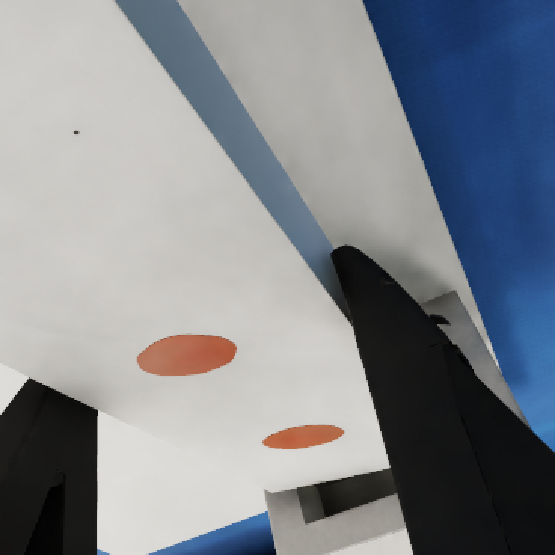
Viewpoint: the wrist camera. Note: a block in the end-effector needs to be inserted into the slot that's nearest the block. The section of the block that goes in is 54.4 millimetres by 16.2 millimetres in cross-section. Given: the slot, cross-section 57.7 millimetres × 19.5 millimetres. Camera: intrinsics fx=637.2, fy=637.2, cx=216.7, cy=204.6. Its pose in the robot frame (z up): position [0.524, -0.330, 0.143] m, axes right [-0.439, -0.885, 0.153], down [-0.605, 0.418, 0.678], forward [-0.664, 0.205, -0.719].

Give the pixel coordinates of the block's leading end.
(350, 447)

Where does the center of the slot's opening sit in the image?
(382, 462)

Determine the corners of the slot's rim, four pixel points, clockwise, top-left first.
(290, 463), (459, 401), (487, 461), (305, 525)

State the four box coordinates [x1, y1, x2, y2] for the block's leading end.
[265, 401, 447, 493]

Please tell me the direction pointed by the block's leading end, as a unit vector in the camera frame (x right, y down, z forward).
[0.43, 0.51, 0.75]

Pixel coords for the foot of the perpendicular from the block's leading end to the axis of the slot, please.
(375, 454)

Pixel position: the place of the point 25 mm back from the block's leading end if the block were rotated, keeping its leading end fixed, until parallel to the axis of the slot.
(323, 416)

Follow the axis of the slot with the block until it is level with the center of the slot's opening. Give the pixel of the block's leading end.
(357, 456)

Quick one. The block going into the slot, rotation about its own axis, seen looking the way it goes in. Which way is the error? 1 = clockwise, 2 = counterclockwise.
1

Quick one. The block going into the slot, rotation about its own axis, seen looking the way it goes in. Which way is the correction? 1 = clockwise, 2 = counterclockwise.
2

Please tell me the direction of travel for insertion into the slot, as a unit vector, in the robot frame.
[-1.00, 0.00, 0.00]

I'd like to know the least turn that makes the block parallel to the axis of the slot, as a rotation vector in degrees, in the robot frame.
[0, 7, -1]

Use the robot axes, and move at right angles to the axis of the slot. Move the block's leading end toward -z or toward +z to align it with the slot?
+z

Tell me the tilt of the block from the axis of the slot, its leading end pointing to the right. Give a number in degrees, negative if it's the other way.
-1

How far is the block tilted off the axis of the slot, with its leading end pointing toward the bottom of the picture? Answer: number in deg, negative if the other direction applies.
-7

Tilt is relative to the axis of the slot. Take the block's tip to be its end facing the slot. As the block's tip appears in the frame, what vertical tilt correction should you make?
Tip tilted down

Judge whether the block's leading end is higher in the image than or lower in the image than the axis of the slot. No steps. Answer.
Higher

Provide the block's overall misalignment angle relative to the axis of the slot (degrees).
7
